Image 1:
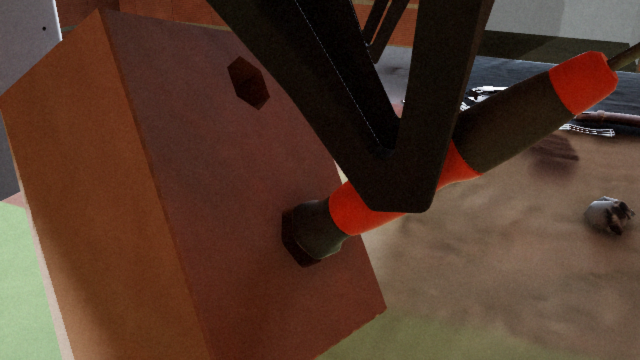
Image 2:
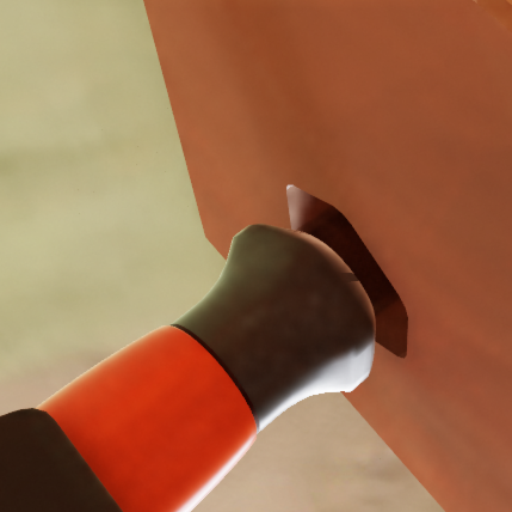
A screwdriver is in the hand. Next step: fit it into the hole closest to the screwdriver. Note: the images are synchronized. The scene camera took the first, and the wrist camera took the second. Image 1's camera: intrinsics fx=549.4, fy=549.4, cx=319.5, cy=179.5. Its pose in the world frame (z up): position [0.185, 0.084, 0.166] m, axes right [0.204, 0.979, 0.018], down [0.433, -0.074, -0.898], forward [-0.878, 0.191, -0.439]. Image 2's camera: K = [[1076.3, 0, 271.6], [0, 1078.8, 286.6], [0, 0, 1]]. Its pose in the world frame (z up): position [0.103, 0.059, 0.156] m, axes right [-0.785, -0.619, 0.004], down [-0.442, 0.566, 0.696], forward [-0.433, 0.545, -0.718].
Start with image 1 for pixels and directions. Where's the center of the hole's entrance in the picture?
(302, 235)
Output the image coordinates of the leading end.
(307, 234)
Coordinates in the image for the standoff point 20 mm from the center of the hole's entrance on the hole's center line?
(360, 214)
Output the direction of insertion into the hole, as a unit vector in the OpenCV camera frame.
[-0.77, 0.33, 0.54]
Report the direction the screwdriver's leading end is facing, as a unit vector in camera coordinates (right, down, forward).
[-0.68, 0.43, 0.59]
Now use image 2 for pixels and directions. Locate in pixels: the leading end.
(330, 283)
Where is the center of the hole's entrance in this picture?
(345, 272)
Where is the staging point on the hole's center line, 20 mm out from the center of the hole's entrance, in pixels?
(165, 397)
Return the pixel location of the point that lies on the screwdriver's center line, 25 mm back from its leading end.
(116, 458)
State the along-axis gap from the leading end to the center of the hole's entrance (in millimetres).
1.7 mm
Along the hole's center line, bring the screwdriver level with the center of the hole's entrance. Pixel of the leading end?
(345, 272)
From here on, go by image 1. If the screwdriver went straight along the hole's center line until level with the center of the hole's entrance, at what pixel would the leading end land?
(303, 235)
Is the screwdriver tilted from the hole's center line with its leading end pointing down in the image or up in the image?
Down
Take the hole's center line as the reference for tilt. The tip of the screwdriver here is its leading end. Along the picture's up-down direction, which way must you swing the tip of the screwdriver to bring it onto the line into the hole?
Upward
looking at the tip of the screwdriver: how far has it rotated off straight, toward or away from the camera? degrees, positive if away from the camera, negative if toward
+4°
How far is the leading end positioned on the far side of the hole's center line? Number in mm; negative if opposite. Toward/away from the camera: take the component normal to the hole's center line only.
0.2
